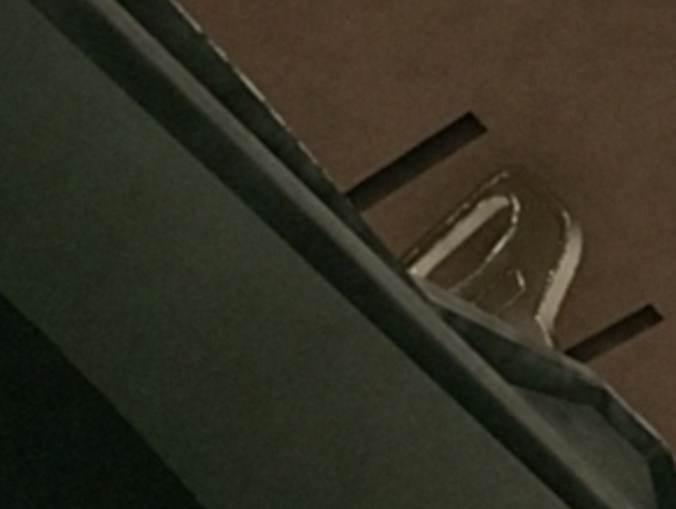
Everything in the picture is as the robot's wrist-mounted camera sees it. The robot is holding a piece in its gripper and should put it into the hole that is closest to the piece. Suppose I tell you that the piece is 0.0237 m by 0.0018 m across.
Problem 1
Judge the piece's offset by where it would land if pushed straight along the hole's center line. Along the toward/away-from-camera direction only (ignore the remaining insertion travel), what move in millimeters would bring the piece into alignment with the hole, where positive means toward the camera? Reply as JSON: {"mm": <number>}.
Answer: {"mm": -1.8}
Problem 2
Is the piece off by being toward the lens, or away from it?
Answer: Toward the lens, 1.8 mm.
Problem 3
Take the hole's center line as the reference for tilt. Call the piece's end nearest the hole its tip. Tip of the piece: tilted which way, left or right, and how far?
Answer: 10.8° to the left
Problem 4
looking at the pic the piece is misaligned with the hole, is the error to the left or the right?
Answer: to the right
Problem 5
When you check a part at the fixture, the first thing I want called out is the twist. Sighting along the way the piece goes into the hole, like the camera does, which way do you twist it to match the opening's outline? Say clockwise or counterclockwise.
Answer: clockwise
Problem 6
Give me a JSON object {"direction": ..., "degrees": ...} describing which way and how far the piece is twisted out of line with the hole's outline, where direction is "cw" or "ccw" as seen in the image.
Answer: {"direction": "ccw", "degrees": 5.9}
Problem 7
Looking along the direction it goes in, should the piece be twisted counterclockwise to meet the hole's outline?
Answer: No.
